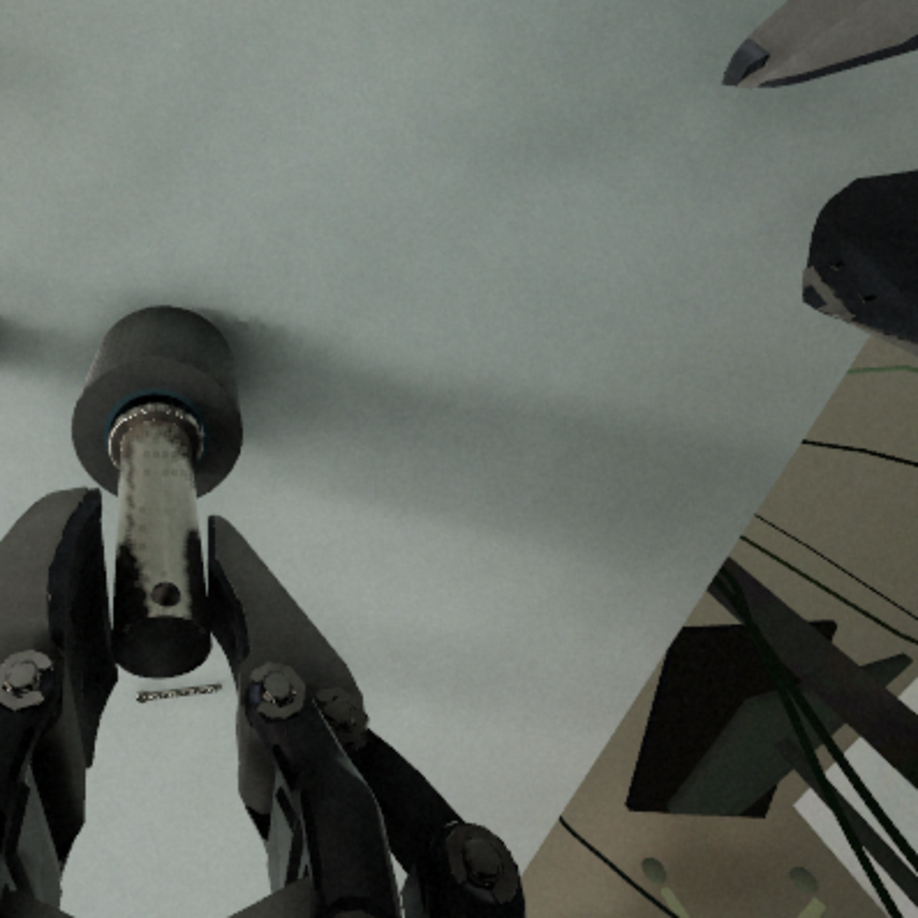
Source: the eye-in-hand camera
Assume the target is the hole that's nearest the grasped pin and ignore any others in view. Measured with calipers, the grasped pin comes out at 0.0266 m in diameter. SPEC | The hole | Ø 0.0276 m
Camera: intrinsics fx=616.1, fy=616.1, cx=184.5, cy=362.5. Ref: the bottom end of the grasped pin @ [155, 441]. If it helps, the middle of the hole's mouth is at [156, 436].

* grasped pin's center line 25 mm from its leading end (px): [157, 503]
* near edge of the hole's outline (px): [162, 394]
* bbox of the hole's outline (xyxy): [109, 394, 203, 476]
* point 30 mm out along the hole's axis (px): [149, 498]
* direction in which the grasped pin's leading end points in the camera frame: [-0.06, -0.51, 0.86]
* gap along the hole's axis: 0.55 cm
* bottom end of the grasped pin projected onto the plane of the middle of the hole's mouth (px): [156, 431]
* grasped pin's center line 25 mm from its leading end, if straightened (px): [149, 493]
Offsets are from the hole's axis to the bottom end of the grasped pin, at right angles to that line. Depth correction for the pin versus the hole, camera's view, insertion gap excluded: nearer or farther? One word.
farther
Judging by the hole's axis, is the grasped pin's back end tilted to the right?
yes
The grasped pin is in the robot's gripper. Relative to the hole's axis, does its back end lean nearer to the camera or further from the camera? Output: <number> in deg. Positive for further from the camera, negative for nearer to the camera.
7
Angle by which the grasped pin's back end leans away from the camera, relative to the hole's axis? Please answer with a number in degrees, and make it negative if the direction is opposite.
7
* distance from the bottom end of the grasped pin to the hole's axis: 0.18 cm
